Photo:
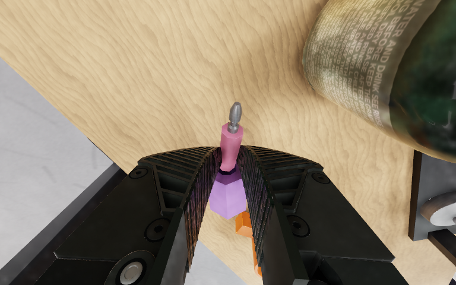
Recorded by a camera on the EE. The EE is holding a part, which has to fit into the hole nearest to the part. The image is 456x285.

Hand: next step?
Tilt the part's tail end 6.6° to the left and 21.8° away from the viewer, pivoting on its leading end. Then guide it straight in.
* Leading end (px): (226, 164)
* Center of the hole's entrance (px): (226, 168)
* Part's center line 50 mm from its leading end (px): (235, 113)
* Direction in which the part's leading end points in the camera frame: [-0.10, 0.60, 0.79]
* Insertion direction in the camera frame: [0.03, 0.86, 0.52]
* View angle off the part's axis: 29.8°
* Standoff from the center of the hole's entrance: 4 mm
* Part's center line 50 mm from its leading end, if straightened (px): (223, 96)
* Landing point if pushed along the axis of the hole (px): (226, 168)
